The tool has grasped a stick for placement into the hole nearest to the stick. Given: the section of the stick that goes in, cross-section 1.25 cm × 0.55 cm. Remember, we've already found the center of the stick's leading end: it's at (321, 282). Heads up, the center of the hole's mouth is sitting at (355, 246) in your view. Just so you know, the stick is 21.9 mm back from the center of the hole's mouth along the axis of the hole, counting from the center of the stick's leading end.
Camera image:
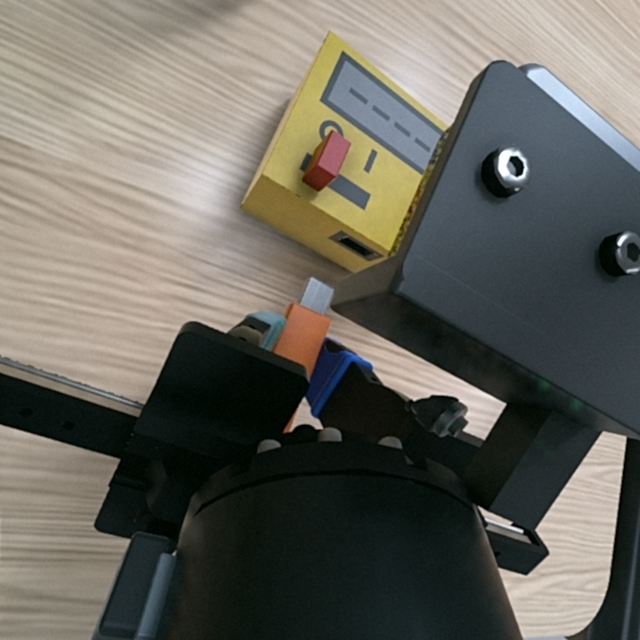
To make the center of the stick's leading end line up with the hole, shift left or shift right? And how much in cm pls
0.8 cm right
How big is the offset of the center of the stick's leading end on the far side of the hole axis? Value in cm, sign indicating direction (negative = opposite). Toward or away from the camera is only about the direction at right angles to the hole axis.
-0.1
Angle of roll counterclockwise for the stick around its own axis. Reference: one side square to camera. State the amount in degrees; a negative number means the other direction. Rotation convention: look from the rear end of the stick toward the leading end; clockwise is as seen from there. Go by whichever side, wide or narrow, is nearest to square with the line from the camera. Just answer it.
-16
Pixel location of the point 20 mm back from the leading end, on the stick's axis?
(305, 323)
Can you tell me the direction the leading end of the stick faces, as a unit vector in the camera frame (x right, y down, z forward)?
[0.36, -0.92, 0.18]
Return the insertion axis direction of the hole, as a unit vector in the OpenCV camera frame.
[0.37, -0.91, 0.17]
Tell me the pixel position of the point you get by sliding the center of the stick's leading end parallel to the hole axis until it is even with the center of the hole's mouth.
(339, 239)
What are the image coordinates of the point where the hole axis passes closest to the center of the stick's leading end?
(338, 289)
